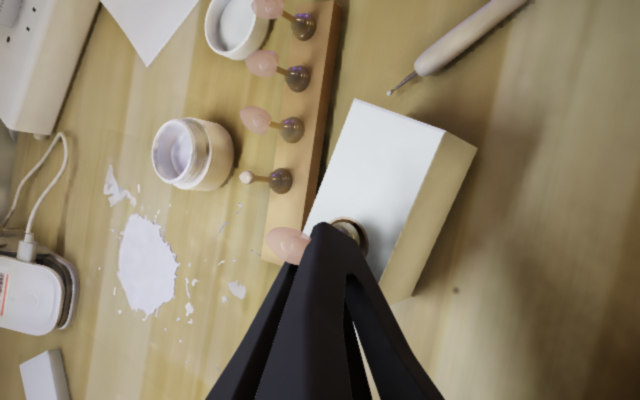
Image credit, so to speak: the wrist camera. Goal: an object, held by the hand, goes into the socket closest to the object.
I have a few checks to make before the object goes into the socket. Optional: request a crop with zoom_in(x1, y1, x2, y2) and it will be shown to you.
zoom_in(240, 160, 400, 320)
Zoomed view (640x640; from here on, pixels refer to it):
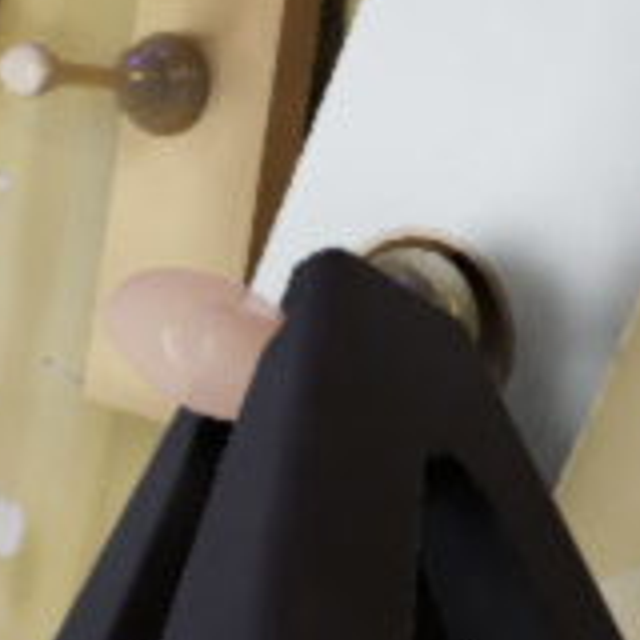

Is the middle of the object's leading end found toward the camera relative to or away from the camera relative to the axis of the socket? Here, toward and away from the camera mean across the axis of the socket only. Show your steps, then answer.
Leading end at (416, 324), socket at (414, 335)
Gap along the axis ≈ 6.4 mm
Pushed straight in, it lands at (457, 320)
Its miss has a component of 44.4 px toward the camera
Scale that way ≈ 11.3 px/mm
Offset = 44.4 / 11.3 = 3.9 mm
Answer: toward

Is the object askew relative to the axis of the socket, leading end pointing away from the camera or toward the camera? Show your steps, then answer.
If it were straight, the object would be seen about 30° from end-on
It's seen about 34° from end-on
Its rear end leans 34 - 30 = 4° away from the camera, so its leading end points toward the camera
Answer: toward
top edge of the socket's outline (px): (403, 235)
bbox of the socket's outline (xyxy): [330, 235, 504, 435]
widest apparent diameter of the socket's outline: 200 px
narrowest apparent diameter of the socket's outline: 172 px
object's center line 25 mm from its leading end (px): (195, 346)
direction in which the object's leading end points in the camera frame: [0.60, 0.02, 0.80]
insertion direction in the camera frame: [0.54, 0.03, 0.84]
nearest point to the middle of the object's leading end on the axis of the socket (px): (372, 340)
